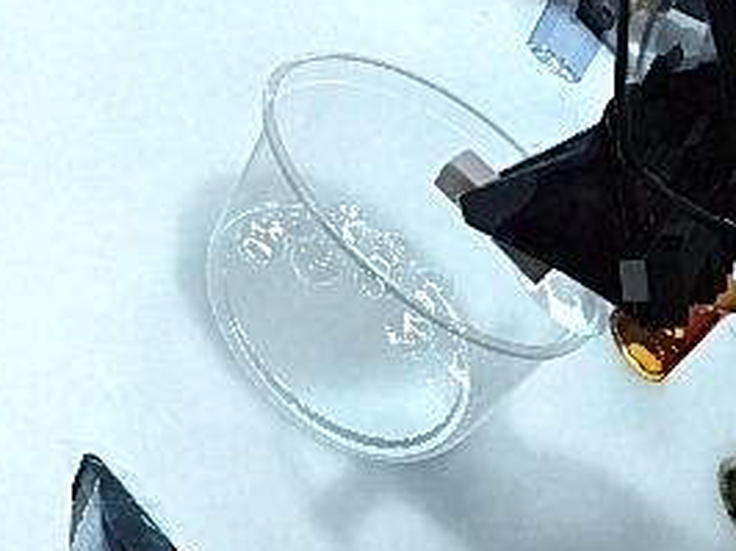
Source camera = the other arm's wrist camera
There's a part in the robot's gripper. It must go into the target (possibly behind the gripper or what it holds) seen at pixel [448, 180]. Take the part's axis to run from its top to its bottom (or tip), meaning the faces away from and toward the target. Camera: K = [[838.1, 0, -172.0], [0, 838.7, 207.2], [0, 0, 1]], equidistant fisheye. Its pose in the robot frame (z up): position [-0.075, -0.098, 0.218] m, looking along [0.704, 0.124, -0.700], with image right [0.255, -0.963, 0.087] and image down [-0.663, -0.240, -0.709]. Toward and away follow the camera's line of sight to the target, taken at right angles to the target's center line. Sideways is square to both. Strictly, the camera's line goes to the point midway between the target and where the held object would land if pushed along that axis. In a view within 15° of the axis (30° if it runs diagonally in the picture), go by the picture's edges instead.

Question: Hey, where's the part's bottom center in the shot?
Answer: (495, 224)
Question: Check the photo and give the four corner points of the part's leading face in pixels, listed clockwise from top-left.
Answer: (432, 182), (455, 167), (555, 266), (536, 287)
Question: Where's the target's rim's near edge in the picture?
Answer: (378, 264)
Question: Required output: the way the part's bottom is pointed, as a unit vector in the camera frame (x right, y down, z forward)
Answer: [-0.02, 0.70, 0.72]
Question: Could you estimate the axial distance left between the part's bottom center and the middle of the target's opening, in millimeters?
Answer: 3
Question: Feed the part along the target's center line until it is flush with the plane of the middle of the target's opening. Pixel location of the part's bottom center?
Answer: (490, 230)
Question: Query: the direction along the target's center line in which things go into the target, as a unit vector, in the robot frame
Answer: [0.00, 0.00, -1.00]
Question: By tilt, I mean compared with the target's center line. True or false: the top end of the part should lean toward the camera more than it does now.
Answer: False
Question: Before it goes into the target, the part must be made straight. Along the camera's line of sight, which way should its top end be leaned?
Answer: Away from the camera
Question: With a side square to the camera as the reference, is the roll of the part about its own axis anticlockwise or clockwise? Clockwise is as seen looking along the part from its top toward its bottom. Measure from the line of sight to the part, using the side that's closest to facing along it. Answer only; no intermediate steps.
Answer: clockwise
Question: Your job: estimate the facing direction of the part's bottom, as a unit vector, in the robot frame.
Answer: [0.04, -0.06, -1.00]
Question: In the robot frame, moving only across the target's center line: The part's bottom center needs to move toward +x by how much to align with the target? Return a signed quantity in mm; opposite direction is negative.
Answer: 21
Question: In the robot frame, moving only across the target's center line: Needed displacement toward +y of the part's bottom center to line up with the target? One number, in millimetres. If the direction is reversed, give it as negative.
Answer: 12
